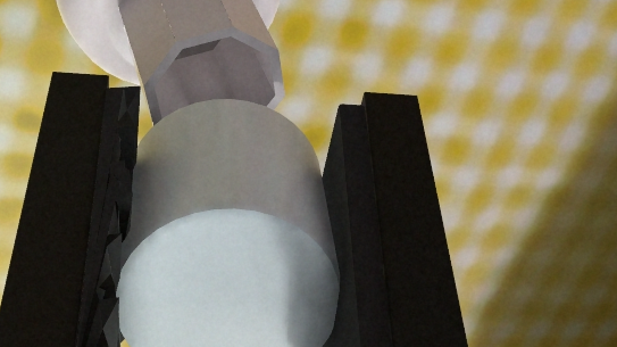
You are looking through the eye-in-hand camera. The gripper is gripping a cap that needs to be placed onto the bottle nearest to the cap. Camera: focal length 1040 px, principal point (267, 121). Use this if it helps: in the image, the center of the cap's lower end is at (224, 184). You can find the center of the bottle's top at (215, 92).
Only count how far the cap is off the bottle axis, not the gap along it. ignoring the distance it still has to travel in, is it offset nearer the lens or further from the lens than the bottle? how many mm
further from the lens, 5.5 mm

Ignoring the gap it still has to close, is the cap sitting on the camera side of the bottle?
No

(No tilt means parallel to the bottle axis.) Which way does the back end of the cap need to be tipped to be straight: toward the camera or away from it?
The back end needs to be tipped away from the camera.

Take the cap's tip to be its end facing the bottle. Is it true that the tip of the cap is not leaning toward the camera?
Yes

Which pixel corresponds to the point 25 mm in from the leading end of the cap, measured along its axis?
(227, 300)

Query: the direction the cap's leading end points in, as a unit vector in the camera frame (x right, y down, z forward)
[-0.05, -0.47, 0.88]

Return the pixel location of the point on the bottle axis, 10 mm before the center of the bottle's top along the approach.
(233, 134)

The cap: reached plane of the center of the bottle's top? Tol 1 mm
no

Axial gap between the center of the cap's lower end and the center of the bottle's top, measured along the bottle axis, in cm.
1.24 cm

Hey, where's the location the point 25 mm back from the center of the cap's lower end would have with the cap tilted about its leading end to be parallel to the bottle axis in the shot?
(277, 319)

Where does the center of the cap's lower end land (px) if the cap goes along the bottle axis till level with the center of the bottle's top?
(203, 130)
